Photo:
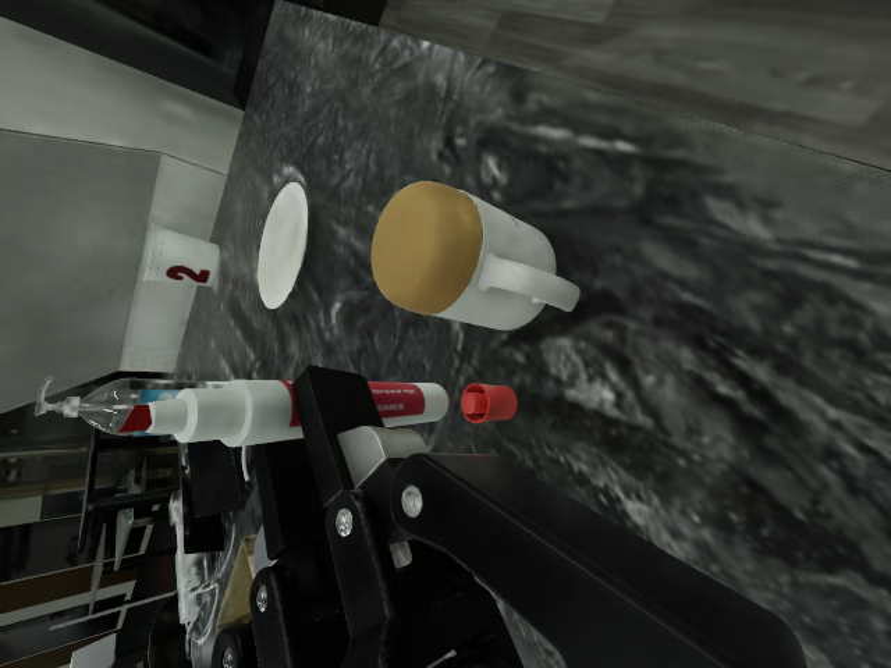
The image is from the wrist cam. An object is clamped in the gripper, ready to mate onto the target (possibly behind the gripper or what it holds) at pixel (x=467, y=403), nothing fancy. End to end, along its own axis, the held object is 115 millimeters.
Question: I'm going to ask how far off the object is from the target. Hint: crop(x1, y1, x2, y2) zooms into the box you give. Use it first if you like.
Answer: crop(390, 340, 530, 480)
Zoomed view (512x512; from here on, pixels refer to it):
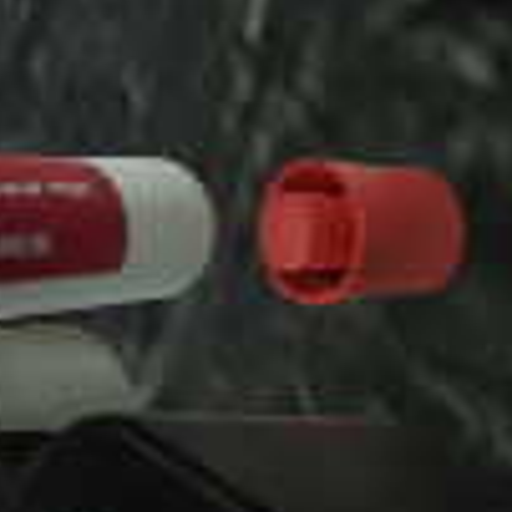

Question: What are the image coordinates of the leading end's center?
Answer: (159, 227)

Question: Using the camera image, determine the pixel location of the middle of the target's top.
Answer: (283, 232)

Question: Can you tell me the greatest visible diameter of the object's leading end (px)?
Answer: 137 px

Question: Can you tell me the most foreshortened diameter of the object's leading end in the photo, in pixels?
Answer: 112 px

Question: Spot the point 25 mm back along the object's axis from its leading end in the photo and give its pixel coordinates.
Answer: (33, 234)

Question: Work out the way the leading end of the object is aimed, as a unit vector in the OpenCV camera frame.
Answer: [0.53, 0.12, 0.84]

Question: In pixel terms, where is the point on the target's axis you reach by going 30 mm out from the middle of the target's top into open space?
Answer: (100, 235)

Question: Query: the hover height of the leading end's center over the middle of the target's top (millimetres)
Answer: 14 mm

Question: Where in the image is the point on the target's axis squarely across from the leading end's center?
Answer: (205, 233)

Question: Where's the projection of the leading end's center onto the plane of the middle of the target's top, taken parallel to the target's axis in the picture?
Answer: (237, 226)

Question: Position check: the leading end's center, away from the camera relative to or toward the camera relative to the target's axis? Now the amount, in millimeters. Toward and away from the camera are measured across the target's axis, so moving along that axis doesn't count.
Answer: Away, 8 mm

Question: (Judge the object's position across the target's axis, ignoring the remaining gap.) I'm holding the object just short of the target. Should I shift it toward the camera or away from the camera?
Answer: I should shift it toward the camera.

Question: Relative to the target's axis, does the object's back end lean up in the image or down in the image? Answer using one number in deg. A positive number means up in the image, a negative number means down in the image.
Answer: -1.3

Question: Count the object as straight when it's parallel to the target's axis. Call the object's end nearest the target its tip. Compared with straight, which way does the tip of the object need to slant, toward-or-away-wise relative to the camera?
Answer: Toward the camera

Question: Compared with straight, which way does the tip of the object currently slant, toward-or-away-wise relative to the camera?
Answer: Away from the camera
